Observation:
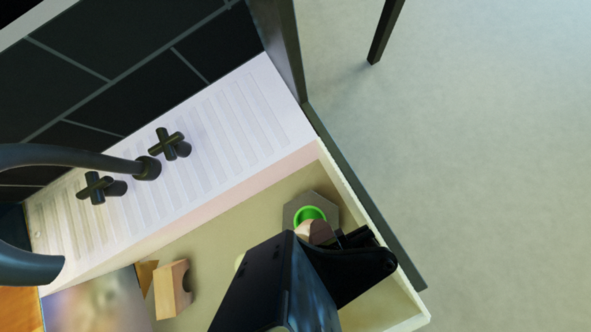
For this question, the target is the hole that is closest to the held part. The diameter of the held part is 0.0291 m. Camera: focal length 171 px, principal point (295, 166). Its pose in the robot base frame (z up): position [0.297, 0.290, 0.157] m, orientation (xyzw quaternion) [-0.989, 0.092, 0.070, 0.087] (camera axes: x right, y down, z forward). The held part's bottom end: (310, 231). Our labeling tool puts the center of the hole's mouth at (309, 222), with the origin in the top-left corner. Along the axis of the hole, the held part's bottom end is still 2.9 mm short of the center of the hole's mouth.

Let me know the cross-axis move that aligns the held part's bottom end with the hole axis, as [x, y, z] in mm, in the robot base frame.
[0.5, 10.0, 0.0]

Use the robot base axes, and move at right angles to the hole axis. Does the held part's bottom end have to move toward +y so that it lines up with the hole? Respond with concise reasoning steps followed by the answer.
Move to the right ≈ -1.2 mm, along [0.99, -0.17, 0.00]
Move toward the bottom of the picture ≈ -10.0 mm, along [-0.17, -0.99, 0.00]
y: -1.2 × -0.17 + -10.0 × -0.99 = 10.1 mm
=> yes

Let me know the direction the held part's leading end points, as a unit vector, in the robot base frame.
[0.02, -0.03, -1.00]

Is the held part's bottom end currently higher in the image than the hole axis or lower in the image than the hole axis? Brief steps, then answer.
Leading end at (310, 231), hole at (309, 222)
Gap along the axis ≈ 2.9 mm
Pushed straight in, it lands at (310, 230)
Its miss has a component of 8.5 px toward the bottom of the picture
Scale that way ≈ 0.85 px/mm
Offset = 8.5 / 0.85 = 10.0 mm
=> lower

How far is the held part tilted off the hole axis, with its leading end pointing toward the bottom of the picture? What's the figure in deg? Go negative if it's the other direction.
+1

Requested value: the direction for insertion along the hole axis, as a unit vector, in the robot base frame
[0.00, 0.00, -1.00]

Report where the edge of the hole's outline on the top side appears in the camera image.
(309, 207)

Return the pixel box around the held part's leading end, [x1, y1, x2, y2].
[298, 218, 322, 244]

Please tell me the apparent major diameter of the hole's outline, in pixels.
30

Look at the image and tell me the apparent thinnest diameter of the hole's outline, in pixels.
28

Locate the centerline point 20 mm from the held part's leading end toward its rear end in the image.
(309, 234)

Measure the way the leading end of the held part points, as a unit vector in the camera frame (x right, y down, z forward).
[0.18, 0.18, 0.97]
